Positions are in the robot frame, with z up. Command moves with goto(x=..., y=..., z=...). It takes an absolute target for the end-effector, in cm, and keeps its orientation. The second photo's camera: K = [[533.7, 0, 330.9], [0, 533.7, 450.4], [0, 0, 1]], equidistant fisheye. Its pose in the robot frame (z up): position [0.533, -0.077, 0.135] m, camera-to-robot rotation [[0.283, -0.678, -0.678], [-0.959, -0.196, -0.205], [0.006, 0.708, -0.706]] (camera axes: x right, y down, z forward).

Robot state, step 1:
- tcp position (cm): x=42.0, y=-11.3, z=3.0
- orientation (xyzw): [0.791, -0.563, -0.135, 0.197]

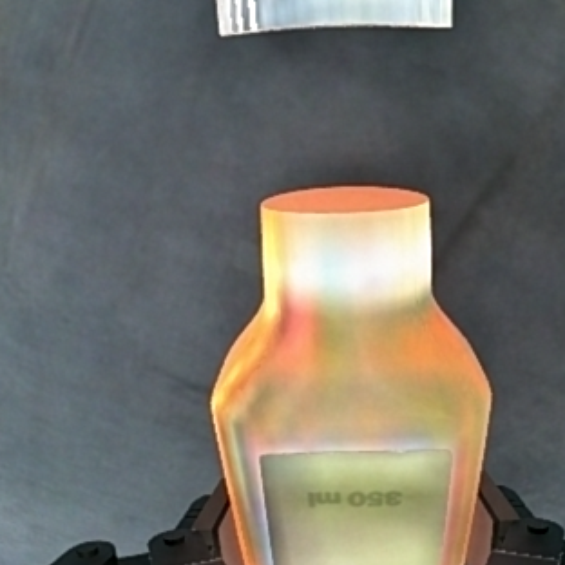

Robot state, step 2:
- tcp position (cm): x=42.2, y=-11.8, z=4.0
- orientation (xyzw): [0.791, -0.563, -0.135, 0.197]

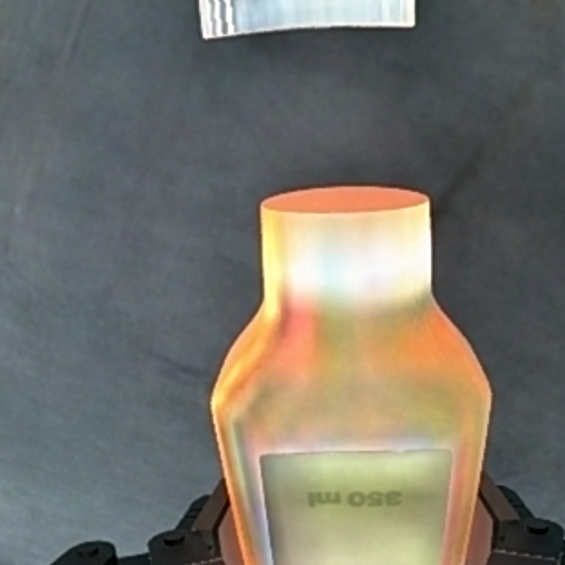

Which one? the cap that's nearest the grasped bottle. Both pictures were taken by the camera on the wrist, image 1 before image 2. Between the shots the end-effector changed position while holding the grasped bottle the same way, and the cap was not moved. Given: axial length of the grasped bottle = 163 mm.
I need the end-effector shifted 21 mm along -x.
goto(x=40.1, y=-11.8, z=4.0)
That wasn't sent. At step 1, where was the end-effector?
x=42.0, y=-11.3, z=3.0
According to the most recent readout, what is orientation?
[0.791, -0.563, -0.135, 0.197]
